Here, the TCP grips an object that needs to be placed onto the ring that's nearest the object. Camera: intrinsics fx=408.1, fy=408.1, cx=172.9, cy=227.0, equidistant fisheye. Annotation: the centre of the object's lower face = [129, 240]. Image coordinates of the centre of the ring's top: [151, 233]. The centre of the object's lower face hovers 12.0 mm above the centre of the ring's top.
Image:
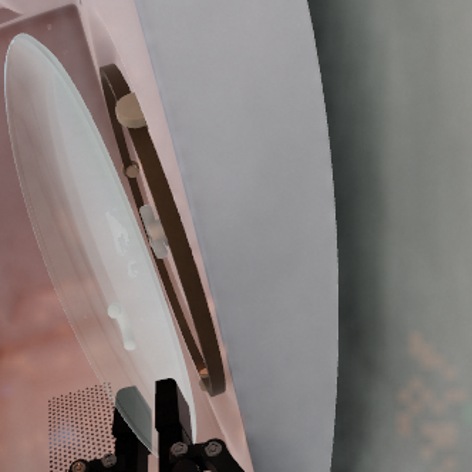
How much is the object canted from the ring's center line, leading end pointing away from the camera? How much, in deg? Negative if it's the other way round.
-6
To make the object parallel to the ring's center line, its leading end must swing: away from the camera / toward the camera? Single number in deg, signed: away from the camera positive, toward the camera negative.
6
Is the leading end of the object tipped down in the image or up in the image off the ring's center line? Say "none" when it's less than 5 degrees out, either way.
none
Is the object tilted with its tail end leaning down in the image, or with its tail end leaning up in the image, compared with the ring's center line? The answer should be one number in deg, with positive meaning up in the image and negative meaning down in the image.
-2
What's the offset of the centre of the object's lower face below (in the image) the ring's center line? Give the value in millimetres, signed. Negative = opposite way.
-0.2
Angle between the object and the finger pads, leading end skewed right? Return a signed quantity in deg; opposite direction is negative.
81
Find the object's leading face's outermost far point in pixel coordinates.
[142, 235]
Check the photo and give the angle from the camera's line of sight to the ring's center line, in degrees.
87 degrees
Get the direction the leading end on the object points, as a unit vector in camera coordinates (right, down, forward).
[0.93, -0.36, 0.01]
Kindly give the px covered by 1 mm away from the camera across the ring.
0.1
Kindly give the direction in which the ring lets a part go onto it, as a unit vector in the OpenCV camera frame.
[0.94, -0.32, 0.10]
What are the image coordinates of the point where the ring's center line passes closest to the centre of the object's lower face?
[129, 240]
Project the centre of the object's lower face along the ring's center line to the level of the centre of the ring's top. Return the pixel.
[150, 233]
